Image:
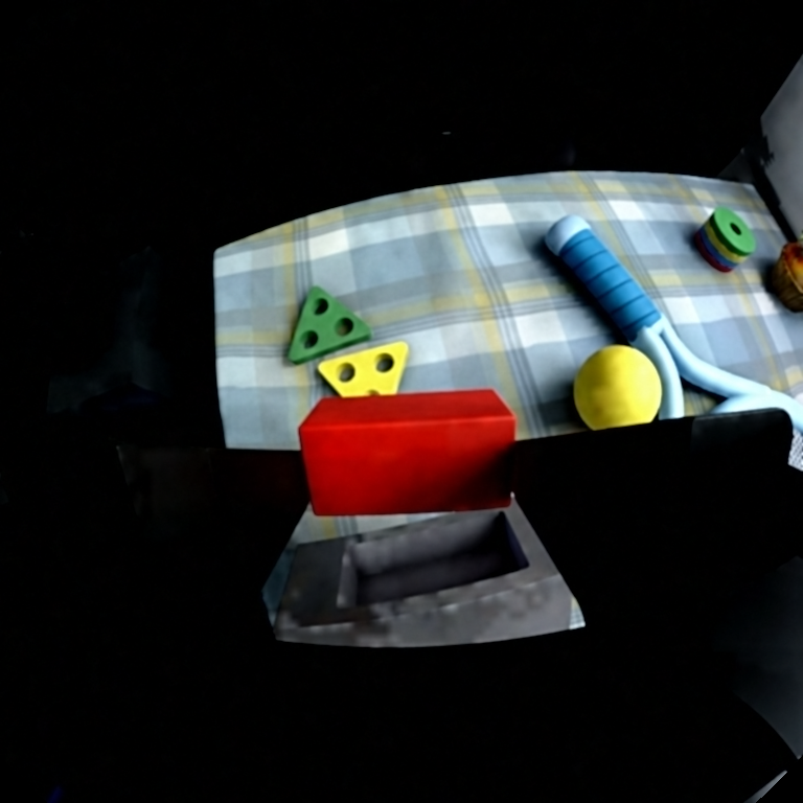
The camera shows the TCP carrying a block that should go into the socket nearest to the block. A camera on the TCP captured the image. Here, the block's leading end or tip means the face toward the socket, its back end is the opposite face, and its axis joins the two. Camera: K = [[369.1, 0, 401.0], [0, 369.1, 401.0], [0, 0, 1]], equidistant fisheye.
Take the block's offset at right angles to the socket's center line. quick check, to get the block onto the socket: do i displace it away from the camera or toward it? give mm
toward the camera, 3.9 mm

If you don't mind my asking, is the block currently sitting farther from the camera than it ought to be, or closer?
farther

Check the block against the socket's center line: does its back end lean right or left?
right

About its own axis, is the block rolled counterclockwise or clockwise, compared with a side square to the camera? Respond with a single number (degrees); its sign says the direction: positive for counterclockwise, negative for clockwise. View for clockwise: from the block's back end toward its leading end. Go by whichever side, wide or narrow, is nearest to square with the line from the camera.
-1.5

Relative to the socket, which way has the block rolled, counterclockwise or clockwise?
clockwise

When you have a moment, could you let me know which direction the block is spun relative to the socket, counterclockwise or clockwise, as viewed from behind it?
Clockwise
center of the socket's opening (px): [427, 558]
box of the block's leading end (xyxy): [312, 465, 511, 518]
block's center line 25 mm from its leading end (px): [407, 419]
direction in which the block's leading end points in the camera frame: [0.06, 0.95, 0.29]
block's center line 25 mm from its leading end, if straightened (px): [392, 421]
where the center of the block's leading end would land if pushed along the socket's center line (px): [428, 551]
